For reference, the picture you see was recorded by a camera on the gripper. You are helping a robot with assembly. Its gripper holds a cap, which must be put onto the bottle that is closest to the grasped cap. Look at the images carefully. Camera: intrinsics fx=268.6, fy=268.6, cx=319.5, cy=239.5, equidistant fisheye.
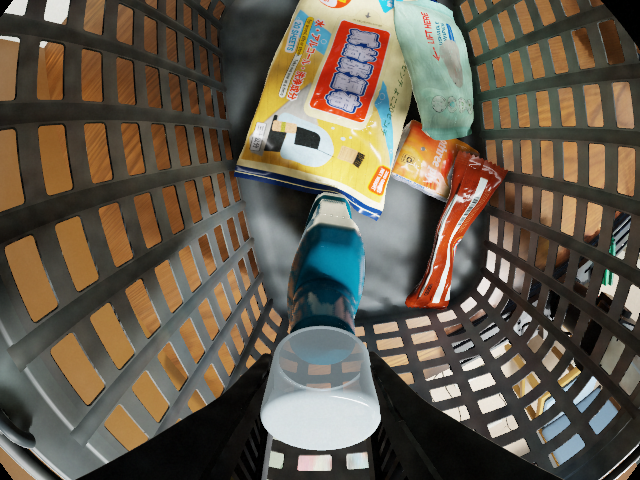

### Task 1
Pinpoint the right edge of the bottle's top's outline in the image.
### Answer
(356, 344)
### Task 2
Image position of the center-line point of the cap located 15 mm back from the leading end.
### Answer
(320, 395)
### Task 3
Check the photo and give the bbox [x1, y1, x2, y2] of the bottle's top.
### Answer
[289, 317, 355, 366]
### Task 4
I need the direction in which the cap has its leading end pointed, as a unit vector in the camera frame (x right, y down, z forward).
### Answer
[0.02, -0.32, 0.95]
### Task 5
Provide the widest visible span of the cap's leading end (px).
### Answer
95
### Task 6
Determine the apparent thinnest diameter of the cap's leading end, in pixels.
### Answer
66
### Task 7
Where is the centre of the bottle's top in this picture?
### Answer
(322, 343)
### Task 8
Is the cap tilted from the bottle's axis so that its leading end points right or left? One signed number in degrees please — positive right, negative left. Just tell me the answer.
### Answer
-1
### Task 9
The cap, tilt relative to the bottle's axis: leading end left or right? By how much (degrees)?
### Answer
1° left
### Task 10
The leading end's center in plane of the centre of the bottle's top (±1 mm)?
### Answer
no
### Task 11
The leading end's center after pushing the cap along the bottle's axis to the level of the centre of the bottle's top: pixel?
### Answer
(322, 340)
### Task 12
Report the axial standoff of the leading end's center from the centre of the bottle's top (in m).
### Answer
0.0117
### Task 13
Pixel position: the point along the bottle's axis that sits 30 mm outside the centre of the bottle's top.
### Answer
(319, 406)
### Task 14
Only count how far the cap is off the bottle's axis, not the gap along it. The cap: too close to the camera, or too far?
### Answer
Too close
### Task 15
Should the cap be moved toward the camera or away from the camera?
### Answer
away from the camera
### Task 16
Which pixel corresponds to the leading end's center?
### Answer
(321, 361)
